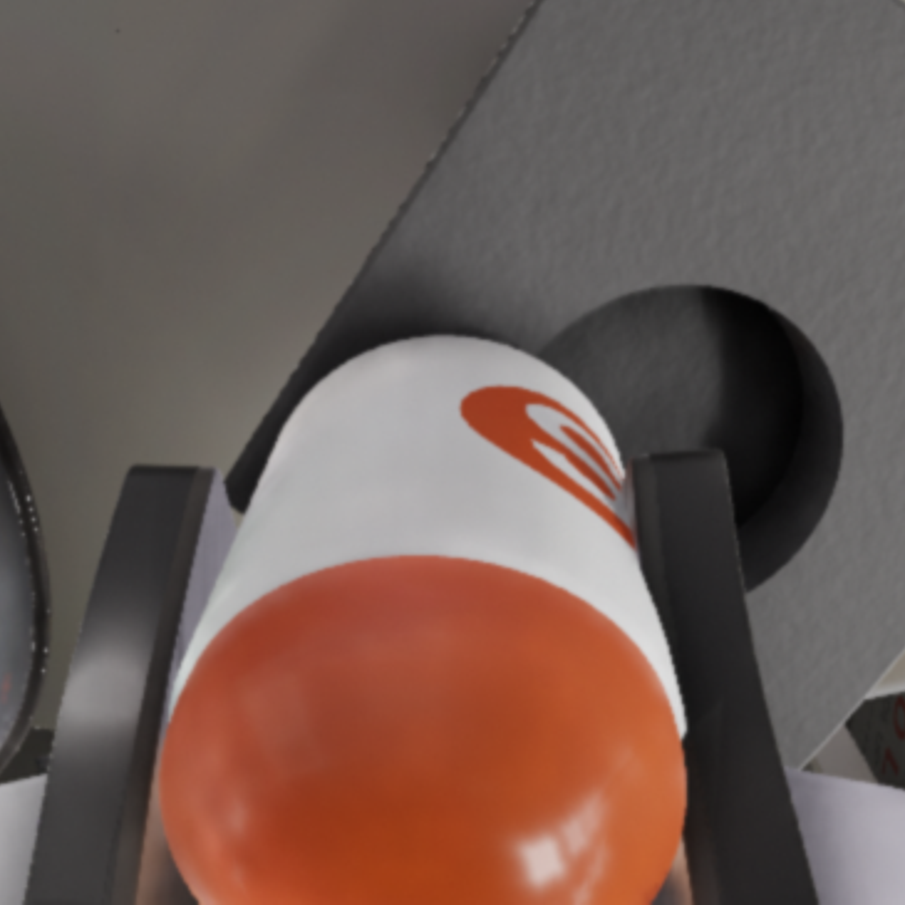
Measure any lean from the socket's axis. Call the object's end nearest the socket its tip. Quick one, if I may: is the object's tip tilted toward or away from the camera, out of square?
Away
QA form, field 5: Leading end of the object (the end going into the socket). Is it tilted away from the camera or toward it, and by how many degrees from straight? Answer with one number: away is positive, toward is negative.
2°
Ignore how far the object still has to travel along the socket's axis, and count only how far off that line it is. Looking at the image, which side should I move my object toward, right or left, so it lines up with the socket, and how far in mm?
Right, 23.1 mm
